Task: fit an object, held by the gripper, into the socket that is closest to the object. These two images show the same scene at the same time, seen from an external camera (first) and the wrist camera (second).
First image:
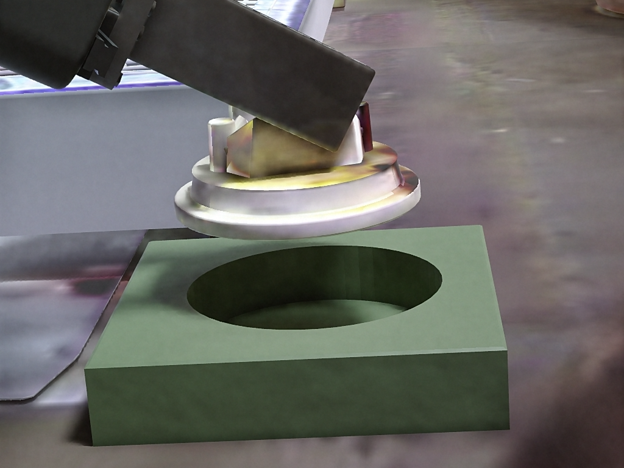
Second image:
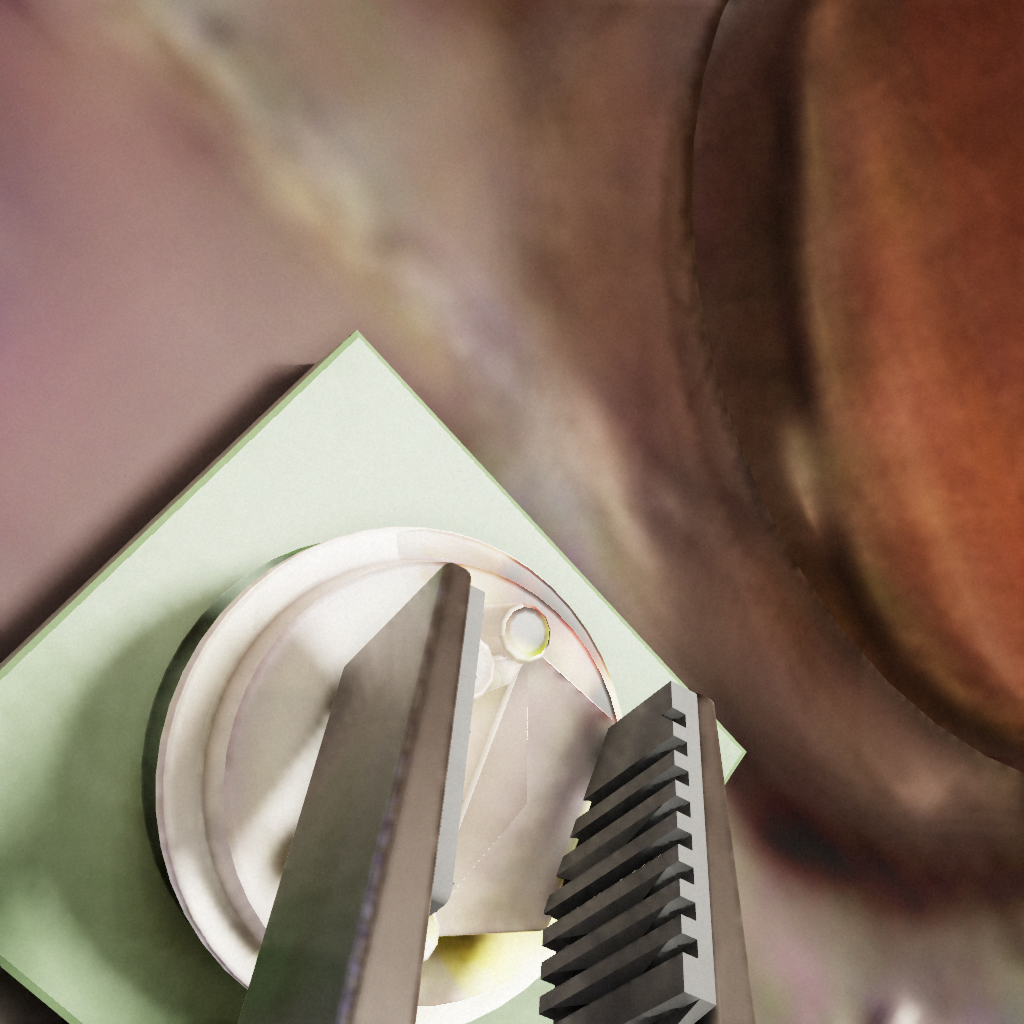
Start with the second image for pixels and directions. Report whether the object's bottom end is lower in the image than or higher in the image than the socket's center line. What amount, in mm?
lower, 1.0 mm

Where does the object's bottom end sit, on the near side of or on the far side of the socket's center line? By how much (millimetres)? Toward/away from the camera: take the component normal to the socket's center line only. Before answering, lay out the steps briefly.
The second image: leading end at (404, 772), socket at (374, 762)
The first image: leading end at (297, 204), socket at (314, 284)
Let g be the gap along the axis, d the offset away from the second image's camera, and s the offset downward in the second image
s ≈ 1.0 mm
In the second image it looks 4.3 mm out along the axis: 0.36 g + 0.93 d - 0.01 s = 4.3
In the first image it looks 22.2 mm out along the axis: 0.95 g - 0.28 d - 0.17 s = 22.2
Solving: g = 22.4 mm, d = -4.0 mm
Answer: near side, 4.0 mm
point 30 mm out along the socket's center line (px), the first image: (306, 179)
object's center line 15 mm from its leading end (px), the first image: (293, 151)
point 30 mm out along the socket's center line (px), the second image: (454, 770)
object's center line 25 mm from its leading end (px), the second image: (483, 783)
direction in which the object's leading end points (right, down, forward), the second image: [-0.46, 0.14, 0.88]
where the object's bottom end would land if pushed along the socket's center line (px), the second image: (349, 766)
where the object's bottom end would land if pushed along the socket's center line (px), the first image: (303, 281)
